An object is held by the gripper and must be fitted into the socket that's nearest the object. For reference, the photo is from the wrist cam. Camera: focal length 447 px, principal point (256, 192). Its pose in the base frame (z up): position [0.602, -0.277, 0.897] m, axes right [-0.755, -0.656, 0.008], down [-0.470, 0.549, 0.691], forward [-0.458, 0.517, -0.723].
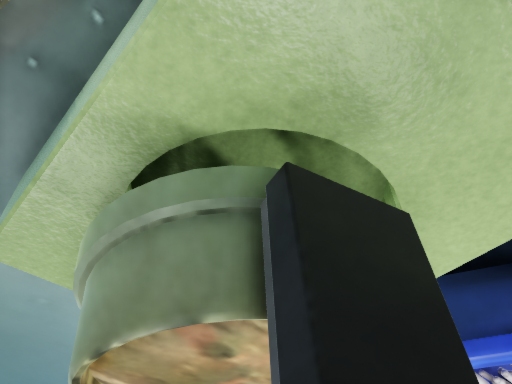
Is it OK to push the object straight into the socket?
No. Tilt the object's rear end 4° left and 4° toward the camera, pivoting on its leading end. Shift the object 6.9 mm right and 0.6 mm toward the camera. Then push it straight in.

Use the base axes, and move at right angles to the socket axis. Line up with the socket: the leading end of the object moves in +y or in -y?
-y

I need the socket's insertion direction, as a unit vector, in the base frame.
[0.00, 0.00, -1.00]

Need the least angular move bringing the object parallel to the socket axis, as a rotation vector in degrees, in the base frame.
[0, 5, 0]

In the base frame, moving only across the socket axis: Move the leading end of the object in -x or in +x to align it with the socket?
-x
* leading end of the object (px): (232, 266)
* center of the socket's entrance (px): (259, 243)
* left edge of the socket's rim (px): (118, 242)
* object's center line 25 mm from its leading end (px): (236, 363)
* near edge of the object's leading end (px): (230, 160)
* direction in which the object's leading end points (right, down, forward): [-0.07, -0.73, 0.68]
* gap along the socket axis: 7.2 mm
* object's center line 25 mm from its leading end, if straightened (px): (229, 360)
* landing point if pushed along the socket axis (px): (233, 244)
